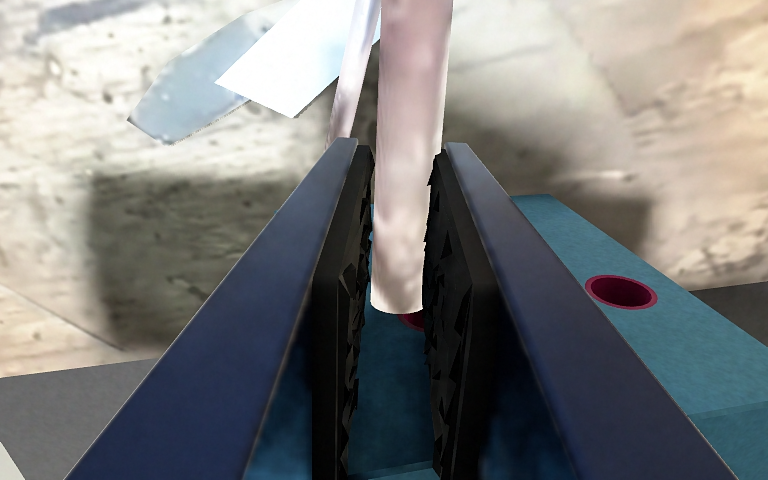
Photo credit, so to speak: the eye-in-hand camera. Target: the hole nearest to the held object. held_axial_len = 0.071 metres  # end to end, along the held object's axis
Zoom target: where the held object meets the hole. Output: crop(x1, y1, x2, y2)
crop(230, 90, 560, 420)
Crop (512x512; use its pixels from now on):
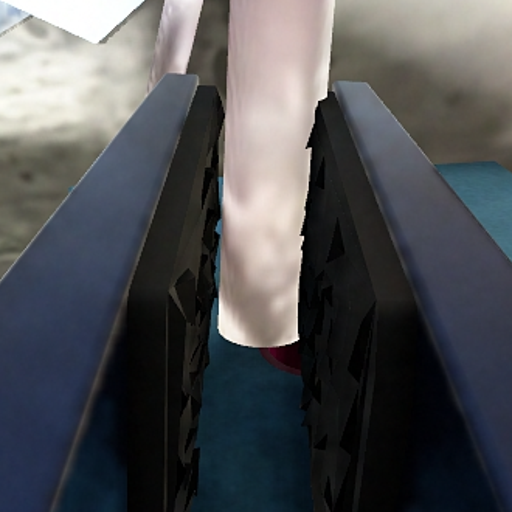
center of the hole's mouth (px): [317, 345]
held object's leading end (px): [262, 327]
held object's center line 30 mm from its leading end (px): [278, 64]
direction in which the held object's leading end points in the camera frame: [-0.04, 0.93, 0.37]
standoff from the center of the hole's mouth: 2.4 mm
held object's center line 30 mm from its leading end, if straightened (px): [277, 68]
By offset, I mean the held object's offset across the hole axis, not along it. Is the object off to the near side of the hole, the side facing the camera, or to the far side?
near
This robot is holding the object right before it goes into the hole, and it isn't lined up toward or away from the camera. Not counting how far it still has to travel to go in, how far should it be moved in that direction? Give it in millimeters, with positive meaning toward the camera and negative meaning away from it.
-0.9 mm
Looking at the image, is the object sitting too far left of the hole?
Yes
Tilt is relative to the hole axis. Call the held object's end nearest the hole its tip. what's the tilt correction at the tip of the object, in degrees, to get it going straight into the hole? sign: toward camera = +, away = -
-4°
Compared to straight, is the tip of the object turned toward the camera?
Yes
